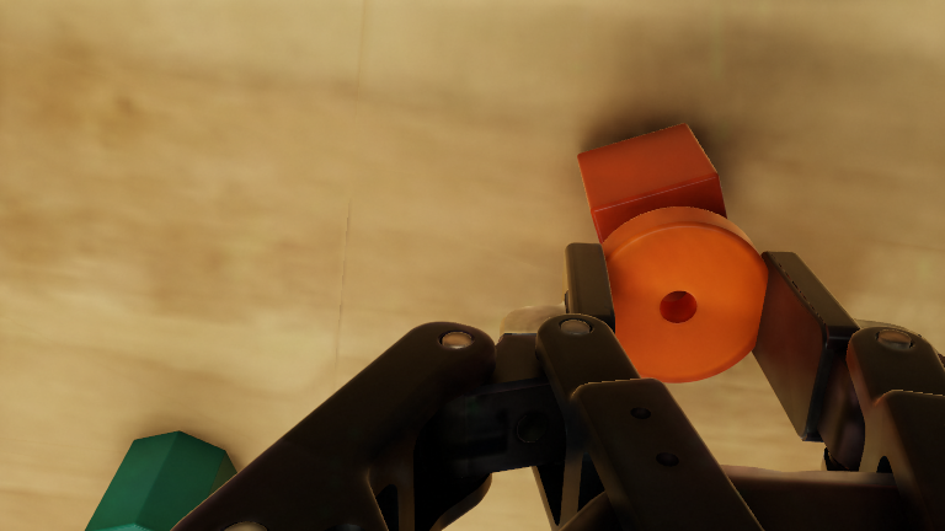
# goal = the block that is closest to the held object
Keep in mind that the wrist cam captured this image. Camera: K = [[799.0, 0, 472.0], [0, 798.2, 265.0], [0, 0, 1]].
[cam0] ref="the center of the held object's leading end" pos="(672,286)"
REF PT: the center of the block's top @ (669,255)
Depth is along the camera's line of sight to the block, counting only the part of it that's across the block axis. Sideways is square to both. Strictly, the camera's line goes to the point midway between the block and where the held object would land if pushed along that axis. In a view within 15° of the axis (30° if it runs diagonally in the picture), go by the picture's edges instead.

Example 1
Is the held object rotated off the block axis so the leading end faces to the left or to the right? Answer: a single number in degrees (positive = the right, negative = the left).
1
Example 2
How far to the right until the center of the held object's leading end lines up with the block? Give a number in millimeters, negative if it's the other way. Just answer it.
1.8
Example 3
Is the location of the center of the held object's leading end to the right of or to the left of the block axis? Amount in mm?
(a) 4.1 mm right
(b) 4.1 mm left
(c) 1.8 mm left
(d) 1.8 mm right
c
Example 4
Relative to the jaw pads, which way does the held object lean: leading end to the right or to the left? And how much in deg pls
0°
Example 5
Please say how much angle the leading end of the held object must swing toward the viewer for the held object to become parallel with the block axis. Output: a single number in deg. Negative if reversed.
7
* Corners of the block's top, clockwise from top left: (589,211), (719,172), (745,298), (624,330)
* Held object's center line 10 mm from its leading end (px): (680,307)
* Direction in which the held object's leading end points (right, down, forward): [0.07, -0.41, 0.91]
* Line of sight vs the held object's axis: 27°
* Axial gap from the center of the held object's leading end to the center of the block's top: 9.3 mm
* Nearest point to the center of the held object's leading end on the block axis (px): (678,277)
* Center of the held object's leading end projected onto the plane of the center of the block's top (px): (664,264)
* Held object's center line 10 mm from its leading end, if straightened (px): (683,312)
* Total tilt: 7°
